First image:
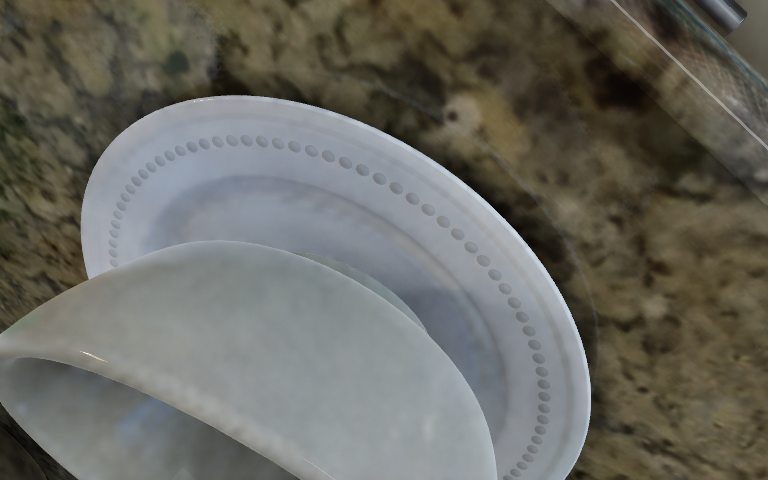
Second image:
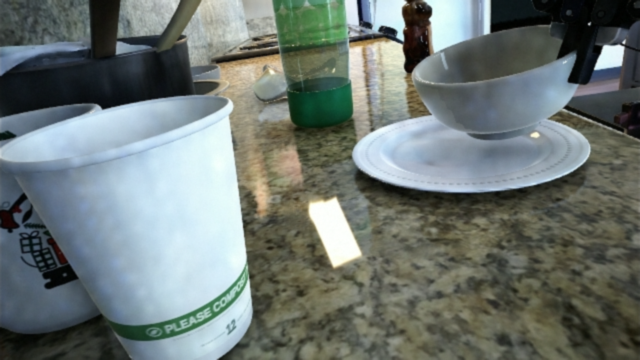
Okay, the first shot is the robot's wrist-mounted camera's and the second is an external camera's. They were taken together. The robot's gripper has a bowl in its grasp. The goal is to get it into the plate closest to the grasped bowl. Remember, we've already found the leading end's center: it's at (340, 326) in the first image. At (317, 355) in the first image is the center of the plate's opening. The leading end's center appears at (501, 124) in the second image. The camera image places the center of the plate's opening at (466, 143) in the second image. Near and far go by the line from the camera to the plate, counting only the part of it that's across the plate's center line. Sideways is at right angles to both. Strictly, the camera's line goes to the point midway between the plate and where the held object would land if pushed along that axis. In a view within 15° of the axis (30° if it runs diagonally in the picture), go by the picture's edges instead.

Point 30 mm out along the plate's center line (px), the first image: (274, 421)
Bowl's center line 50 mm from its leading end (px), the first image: (249, 477)
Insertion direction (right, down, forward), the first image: [0.37, -0.54, 0.75]
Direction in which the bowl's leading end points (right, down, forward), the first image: [0.41, -0.66, 0.63]
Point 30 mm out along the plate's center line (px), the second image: (465, 109)
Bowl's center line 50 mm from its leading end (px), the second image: (495, 68)
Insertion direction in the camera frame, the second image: [0.14, 0.91, 0.39]
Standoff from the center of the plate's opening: 11.0 mm
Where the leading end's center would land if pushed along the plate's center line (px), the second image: (501, 136)
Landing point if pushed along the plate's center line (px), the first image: (355, 303)
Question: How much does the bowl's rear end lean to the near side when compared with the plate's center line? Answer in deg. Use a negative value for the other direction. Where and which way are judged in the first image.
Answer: -9.8
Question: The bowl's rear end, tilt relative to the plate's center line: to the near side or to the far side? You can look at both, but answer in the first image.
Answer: Far side
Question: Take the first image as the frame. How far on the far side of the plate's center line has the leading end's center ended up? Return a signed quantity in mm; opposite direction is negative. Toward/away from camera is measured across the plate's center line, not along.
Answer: -32.9
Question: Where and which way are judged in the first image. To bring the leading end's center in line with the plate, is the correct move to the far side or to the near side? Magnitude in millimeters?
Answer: Far side, 32.9 mm
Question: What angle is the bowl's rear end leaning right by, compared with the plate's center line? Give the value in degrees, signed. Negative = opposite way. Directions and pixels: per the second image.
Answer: -7.3
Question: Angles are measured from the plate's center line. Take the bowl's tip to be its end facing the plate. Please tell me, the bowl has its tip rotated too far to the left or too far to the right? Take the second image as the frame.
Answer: Too far to the right.
